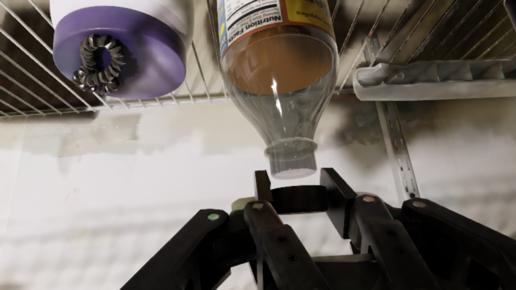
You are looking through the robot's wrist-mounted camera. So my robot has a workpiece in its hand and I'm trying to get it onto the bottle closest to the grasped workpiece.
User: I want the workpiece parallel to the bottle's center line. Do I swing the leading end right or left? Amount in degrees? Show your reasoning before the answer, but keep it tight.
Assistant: Leading end at (297, 188)
10 mm back along its center line: (299, 208)
If it were straight, that would be at (299, 207)
The difference has a component of 0.7 px left
At about 1.93 px/mm, that's 0.7 / 1.93 = 0.4 mm
Its tail end leans asin(0.4 / 10) = 2° that way, so its leading end points right
So: 2° left
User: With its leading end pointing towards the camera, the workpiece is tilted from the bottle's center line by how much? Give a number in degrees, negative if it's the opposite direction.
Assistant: 4
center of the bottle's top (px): (293, 174)
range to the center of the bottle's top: 16.1 cm
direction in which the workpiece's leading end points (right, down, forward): [-0.06, -0.96, 0.26]
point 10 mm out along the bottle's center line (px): (296, 193)
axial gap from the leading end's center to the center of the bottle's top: 7.0 mm
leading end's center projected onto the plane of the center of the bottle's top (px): (295, 176)
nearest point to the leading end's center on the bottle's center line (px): (295, 187)
